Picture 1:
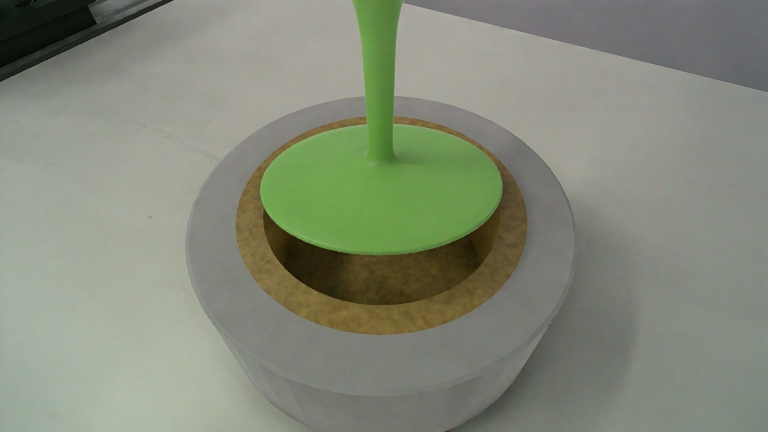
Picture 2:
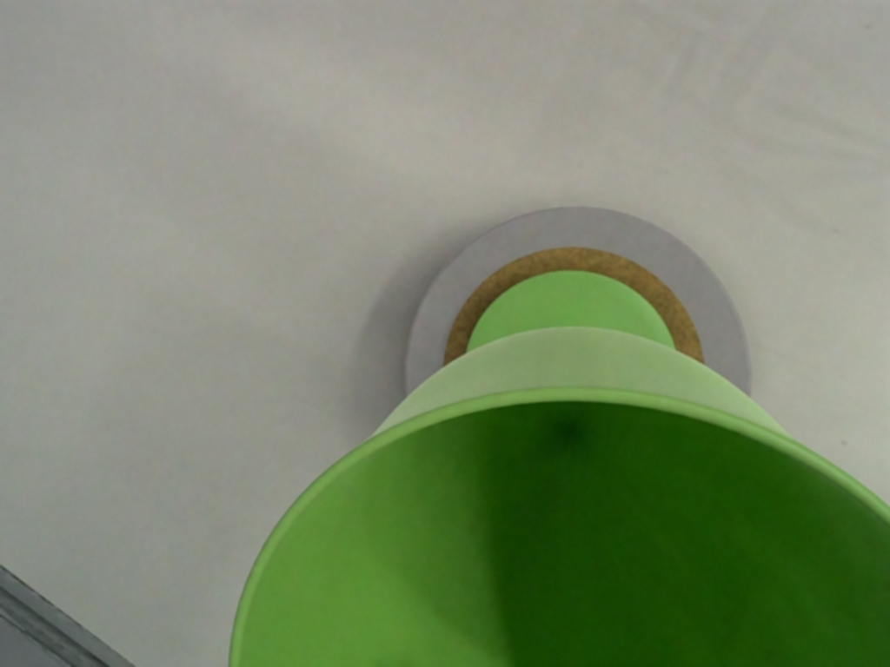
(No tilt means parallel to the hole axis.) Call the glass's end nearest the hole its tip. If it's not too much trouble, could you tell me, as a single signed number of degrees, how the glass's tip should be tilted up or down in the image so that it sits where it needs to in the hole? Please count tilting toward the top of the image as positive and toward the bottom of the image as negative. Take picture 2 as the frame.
-12°
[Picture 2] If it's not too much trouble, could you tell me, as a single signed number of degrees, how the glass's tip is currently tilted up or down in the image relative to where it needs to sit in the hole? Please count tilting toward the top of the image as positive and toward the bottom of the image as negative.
+12°
